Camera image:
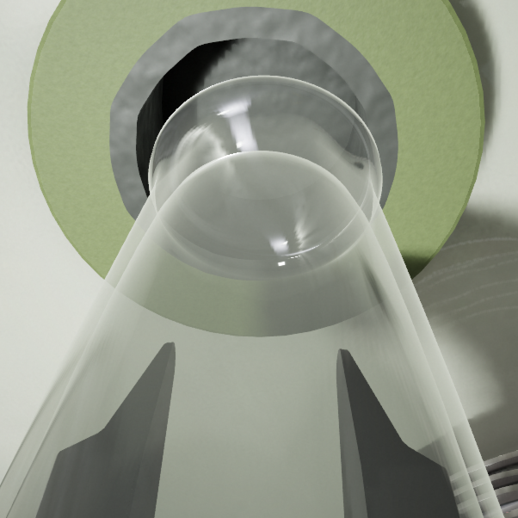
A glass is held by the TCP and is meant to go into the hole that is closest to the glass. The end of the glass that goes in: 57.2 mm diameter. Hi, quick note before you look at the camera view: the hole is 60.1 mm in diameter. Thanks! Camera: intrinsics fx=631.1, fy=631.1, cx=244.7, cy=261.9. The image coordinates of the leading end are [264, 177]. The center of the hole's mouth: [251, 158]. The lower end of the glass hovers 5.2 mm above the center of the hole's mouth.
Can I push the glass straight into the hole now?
No. Swing the glass's tail end 12° toward the camera, pivoting on its leading end. Move the glass 3.7 mm left and 2.7 mm toward the camera. Then push it straight in.
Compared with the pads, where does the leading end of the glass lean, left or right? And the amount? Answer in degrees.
0°
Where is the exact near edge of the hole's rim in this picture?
[262, 34]
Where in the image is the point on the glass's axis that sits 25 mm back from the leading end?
[261, 242]
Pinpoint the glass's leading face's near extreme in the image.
[276, 73]
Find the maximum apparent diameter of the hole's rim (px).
237
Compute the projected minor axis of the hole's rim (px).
221
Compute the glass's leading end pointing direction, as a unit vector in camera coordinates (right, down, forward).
[0.05, -0.68, 0.73]
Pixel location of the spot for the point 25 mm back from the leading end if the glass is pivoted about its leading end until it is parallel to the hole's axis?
[261, 223]
